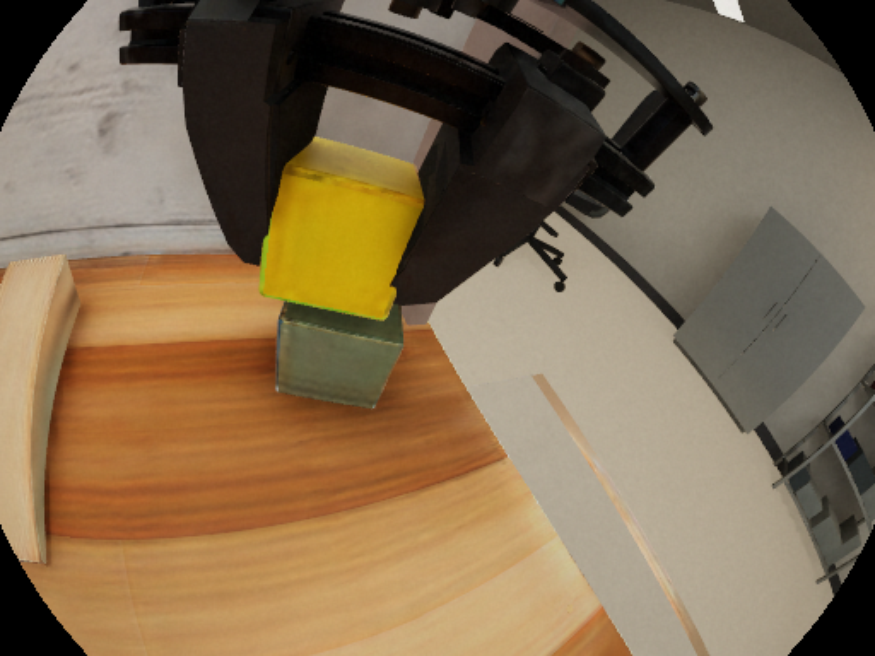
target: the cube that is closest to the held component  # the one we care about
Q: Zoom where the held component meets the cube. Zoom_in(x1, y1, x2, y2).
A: zoom_in(210, 120, 500, 410)
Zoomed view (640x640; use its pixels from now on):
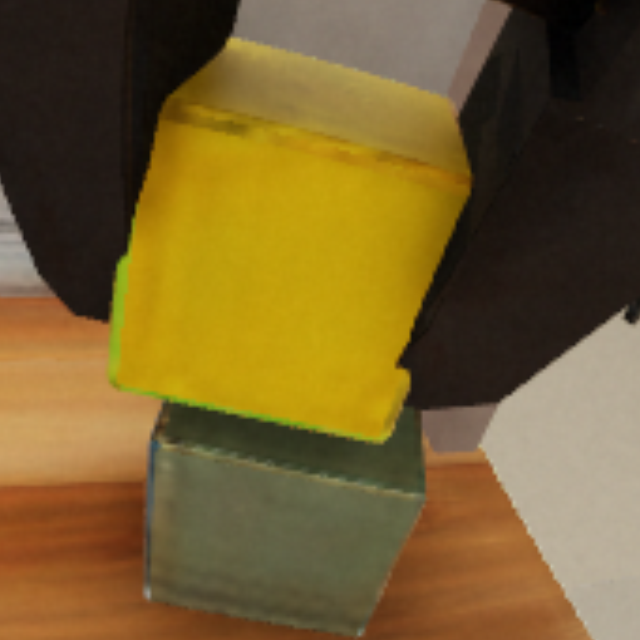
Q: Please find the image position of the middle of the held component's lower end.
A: (261, 339)
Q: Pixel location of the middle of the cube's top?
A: (303, 381)
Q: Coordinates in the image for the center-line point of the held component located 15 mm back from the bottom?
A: (292, 220)
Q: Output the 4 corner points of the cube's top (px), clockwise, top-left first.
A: (204, 289), (422, 341), (431, 497), (146, 439)
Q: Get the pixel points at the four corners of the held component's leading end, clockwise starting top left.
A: (165, 253), (380, 302), (387, 451), (102, 393)
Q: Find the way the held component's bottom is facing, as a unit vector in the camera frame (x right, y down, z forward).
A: [-0.38, 0.71, 0.59]
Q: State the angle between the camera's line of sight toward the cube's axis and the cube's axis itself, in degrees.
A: 53
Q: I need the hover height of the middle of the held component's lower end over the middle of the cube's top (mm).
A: 4.7
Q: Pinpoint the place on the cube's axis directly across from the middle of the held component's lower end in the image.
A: (312, 349)
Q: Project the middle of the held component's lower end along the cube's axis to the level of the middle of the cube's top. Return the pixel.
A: (253, 372)
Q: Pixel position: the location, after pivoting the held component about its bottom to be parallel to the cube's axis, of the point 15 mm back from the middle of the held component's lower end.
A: (290, 220)
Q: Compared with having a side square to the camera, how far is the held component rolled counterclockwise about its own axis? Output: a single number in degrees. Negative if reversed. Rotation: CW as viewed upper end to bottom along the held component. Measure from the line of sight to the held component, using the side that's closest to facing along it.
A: 2
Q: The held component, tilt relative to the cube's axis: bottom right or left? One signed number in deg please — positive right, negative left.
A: -1
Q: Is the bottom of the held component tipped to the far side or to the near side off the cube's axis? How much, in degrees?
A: 1° to the near side
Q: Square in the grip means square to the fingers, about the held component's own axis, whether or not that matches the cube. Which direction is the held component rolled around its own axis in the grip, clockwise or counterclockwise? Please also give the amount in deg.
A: 2° counterclockwise
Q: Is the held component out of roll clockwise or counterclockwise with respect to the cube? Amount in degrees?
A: 2° counterclockwise
